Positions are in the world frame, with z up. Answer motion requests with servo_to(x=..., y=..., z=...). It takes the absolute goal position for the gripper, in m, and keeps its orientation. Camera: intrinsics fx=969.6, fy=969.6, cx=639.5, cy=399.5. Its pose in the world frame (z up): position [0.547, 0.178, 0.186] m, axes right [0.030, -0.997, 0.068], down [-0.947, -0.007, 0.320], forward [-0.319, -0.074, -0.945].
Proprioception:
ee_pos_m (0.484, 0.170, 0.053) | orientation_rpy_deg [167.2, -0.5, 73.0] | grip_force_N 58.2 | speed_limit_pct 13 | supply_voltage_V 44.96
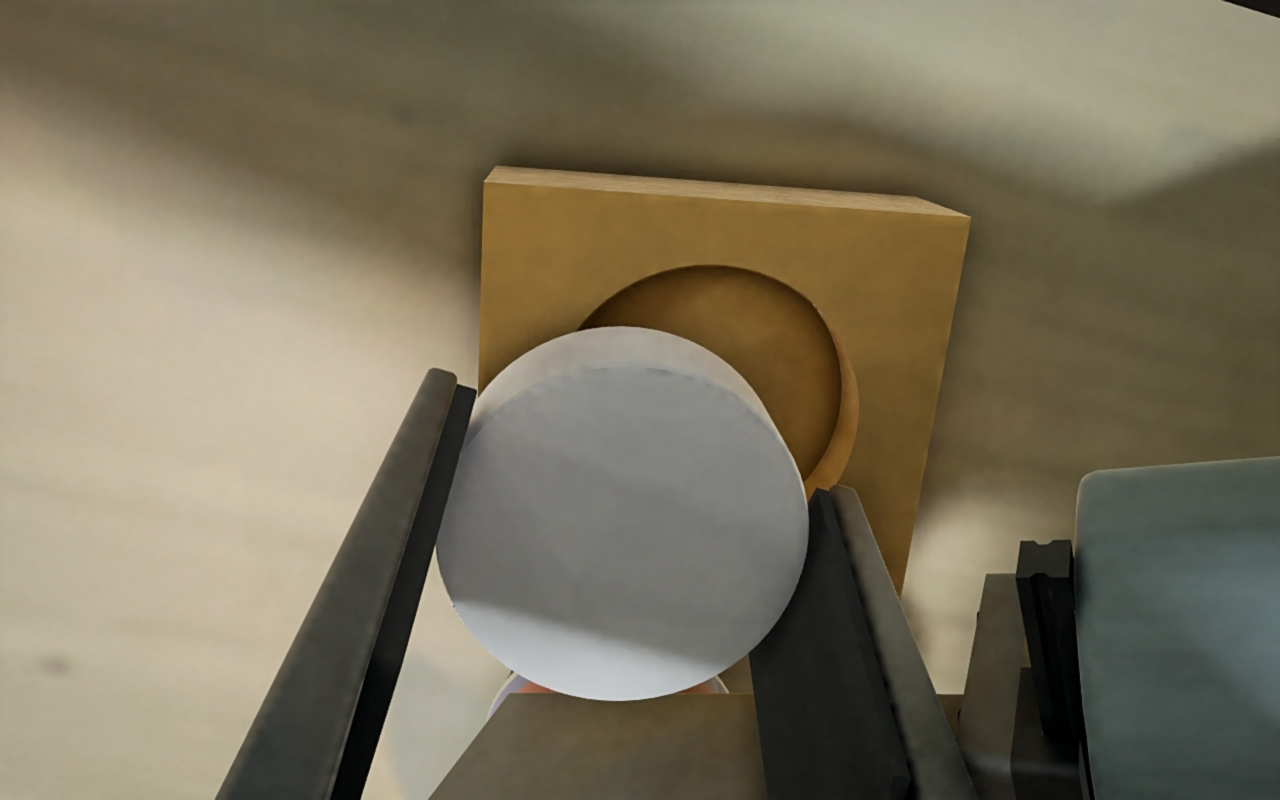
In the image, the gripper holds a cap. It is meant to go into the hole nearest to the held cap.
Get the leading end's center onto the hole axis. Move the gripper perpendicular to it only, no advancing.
servo_to(x=0.489, y=0.155, z=0.053)
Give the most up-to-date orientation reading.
[167.2, -0.5, 73.0]
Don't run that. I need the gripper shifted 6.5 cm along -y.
servo_to(x=0.484, y=0.105, z=0.053)
